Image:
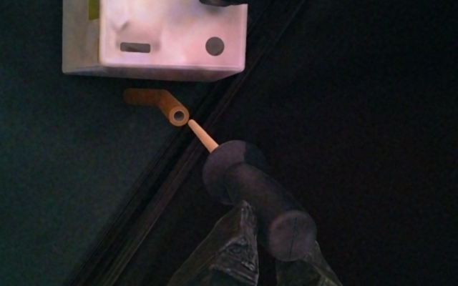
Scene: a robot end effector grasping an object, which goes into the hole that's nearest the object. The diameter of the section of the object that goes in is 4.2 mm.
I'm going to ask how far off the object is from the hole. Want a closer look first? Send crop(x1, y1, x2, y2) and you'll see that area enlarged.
crop(120, 50, 220, 150)
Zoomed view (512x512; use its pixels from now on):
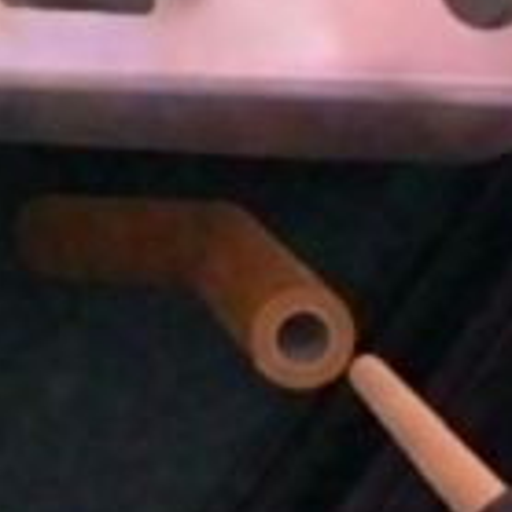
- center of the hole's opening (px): (303, 338)
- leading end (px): (365, 371)
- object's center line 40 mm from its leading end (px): (460, 478)
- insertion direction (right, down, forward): [-0.28, -0.26, 0.92]
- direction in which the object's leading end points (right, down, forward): [-0.27, -0.26, 0.93]
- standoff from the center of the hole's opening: 10.5 mm
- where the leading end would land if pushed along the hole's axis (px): (343, 348)
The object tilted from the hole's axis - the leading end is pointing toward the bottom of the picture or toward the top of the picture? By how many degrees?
0 degrees
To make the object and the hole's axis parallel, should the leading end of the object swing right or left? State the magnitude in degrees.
left, 1 degree
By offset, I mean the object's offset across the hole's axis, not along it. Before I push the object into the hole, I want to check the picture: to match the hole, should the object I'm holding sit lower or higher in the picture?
higher
